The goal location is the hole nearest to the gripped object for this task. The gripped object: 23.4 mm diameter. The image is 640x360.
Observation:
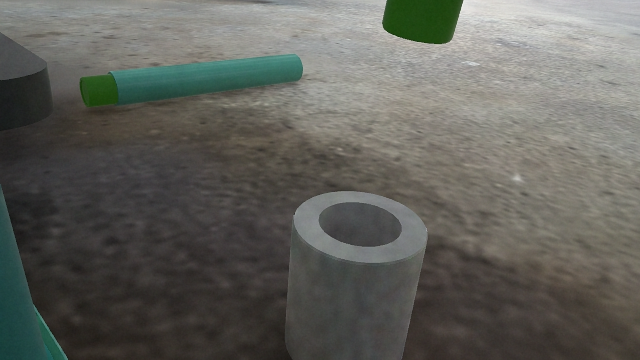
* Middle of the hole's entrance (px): [360, 222]
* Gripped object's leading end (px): [416, 33]
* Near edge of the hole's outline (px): [355, 245]
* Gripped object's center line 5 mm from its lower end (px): [421, 14]
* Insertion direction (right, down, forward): [-0.08, 0.89, 0.45]
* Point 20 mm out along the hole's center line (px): [368, 160]
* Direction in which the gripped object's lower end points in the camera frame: [-0.15, 0.85, 0.51]
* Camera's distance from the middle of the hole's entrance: 14.5 cm
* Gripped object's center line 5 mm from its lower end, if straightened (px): [419, 14]
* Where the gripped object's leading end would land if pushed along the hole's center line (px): [389, 194]
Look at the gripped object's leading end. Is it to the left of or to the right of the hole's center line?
Right
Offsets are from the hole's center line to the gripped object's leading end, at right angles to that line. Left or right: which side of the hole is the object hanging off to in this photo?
right
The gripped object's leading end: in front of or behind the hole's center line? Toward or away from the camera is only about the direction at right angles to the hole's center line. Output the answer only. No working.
Behind
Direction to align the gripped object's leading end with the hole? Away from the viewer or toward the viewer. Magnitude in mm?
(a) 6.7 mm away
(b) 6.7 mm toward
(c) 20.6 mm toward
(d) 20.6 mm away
c
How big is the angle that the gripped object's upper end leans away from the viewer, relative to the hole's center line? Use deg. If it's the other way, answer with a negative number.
-3.4
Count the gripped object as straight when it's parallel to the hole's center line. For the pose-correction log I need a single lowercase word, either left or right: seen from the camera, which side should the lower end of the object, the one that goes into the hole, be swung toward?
right
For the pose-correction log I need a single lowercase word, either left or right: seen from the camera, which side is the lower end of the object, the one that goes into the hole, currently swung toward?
left
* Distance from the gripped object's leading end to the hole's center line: 22.0 mm
